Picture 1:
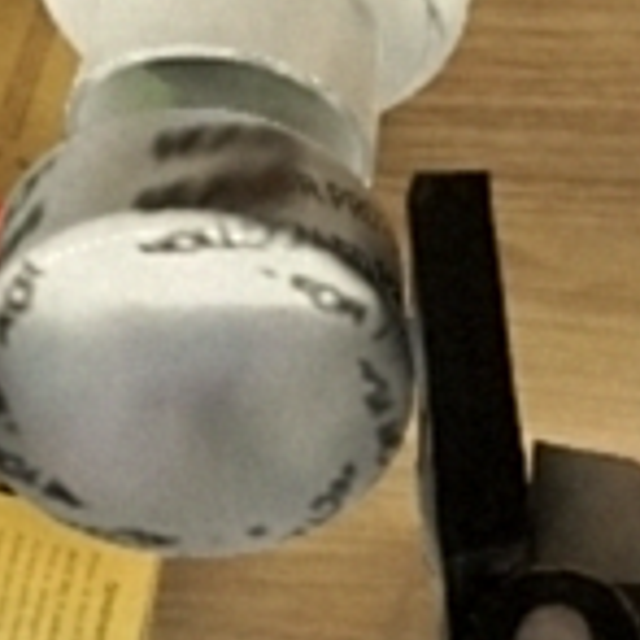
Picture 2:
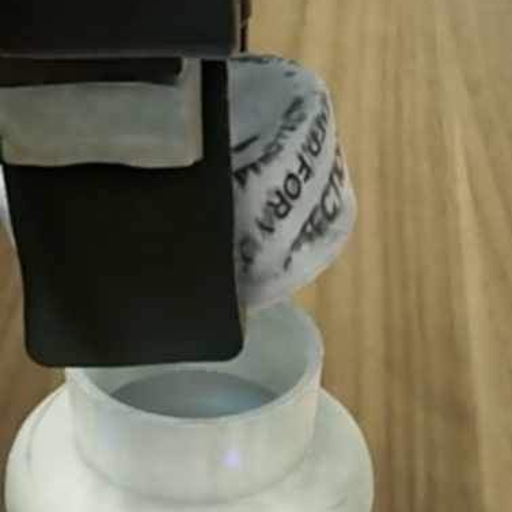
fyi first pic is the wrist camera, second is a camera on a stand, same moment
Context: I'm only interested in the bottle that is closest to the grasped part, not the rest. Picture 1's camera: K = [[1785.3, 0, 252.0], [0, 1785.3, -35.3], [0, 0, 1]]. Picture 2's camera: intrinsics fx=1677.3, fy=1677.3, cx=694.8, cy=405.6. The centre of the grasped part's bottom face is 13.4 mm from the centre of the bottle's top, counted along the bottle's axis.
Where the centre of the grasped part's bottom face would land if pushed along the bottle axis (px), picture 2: (201, 344)
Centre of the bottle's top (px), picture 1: (218, 147)
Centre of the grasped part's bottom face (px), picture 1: (196, 267)

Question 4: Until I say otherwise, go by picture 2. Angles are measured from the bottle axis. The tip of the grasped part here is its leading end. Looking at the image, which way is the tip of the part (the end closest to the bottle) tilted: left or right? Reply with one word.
right

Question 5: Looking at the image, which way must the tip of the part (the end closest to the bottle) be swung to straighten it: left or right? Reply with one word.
left
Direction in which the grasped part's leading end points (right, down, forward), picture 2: [0.14, 0.81, 0.57]
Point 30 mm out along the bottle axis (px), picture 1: (165, 426)

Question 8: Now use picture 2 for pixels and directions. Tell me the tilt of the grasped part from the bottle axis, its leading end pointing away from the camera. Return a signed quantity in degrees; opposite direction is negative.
-8

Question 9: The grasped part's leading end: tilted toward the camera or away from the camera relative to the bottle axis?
Toward
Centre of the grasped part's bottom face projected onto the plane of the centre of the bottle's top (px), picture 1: (218, 151)
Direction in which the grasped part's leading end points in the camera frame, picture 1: [0.03, -0.50, 0.87]
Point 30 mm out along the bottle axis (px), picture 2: (198, 135)
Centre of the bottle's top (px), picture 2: (196, 343)
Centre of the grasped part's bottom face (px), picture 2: (202, 255)
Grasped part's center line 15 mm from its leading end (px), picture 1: (185, 380)
